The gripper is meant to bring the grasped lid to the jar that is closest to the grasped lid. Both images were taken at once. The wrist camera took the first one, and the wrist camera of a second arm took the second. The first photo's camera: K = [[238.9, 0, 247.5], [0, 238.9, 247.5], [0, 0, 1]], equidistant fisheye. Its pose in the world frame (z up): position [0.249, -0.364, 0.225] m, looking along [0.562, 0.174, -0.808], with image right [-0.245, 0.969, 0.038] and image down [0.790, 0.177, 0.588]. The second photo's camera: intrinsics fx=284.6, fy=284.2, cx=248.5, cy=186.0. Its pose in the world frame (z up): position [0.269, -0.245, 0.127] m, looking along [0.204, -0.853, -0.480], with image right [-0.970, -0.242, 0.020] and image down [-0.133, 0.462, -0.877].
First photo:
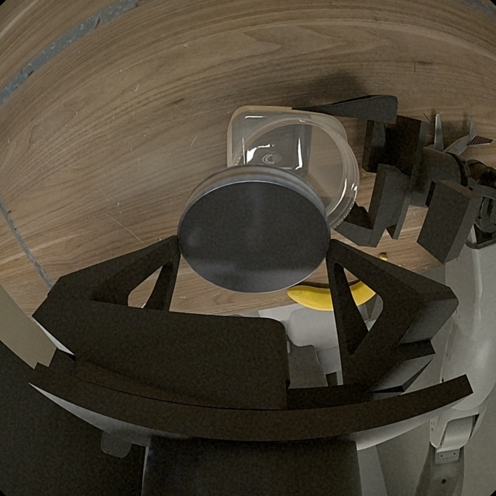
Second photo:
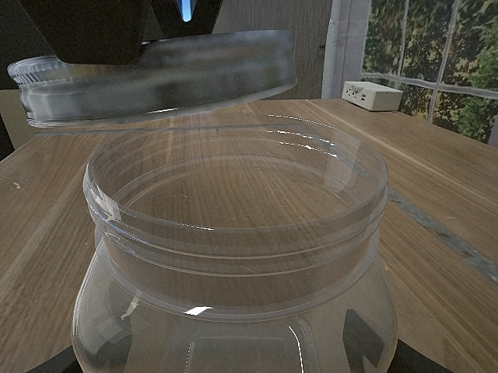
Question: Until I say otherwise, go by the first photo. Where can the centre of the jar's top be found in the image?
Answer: [298, 188]

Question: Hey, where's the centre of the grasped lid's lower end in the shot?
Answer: [254, 230]

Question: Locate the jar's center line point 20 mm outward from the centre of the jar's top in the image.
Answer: [307, 203]

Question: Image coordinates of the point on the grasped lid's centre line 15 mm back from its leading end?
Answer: [253, 248]

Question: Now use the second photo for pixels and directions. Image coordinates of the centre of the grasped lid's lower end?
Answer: [173, 96]

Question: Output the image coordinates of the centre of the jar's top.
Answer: [239, 146]

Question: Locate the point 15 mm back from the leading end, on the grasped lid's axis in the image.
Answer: [163, 49]

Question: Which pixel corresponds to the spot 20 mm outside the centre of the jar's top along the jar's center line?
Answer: [239, 71]

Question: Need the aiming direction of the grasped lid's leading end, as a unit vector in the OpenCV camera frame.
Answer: [0.12, 0.90, 0.42]

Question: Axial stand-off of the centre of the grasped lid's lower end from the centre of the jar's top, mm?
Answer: 8.0 mm

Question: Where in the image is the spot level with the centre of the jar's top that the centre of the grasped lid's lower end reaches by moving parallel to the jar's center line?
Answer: [176, 119]

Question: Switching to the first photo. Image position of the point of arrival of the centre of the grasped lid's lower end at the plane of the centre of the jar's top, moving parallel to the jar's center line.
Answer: [253, 224]

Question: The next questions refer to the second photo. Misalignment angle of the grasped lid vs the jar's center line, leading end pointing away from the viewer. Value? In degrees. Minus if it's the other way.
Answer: -5

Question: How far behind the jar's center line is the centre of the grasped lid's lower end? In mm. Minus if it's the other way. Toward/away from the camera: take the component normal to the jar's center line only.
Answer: 29.6

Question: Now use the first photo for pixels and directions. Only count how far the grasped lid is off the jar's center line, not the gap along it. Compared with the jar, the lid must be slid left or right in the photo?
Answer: Right
